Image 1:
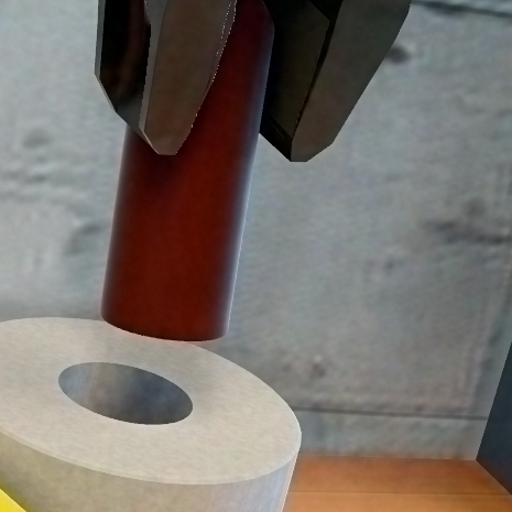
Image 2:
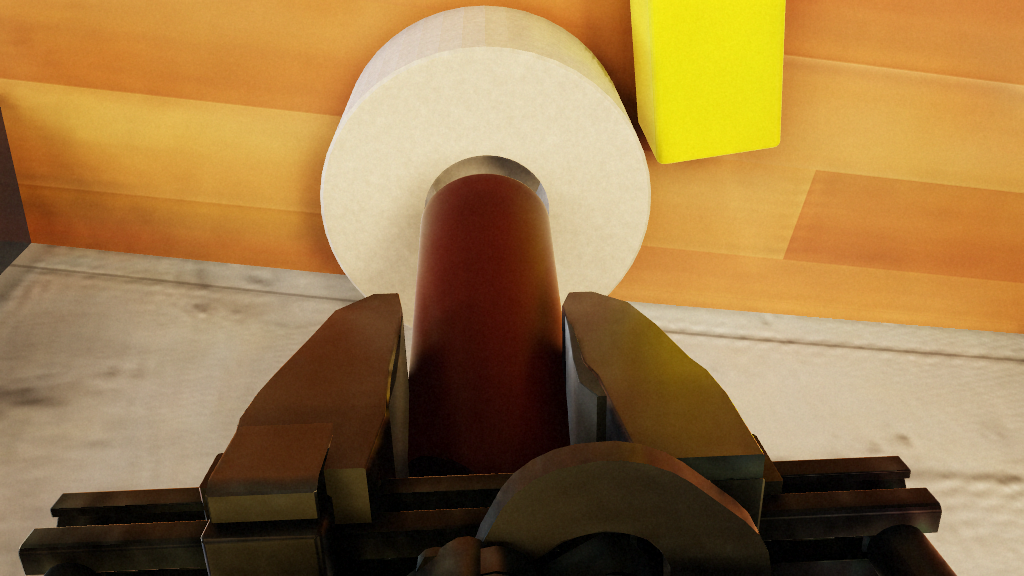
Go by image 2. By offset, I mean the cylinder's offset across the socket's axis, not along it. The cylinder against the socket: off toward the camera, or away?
toward the camera
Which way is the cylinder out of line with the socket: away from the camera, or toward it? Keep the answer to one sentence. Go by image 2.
It is out of line toward the camera.
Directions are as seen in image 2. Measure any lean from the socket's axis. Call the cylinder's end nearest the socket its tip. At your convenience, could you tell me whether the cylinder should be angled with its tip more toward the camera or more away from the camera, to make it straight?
Away
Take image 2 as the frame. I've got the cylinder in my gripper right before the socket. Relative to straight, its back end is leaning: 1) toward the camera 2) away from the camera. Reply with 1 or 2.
2
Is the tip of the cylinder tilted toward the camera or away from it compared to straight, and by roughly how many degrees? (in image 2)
Toward the camera, 8°
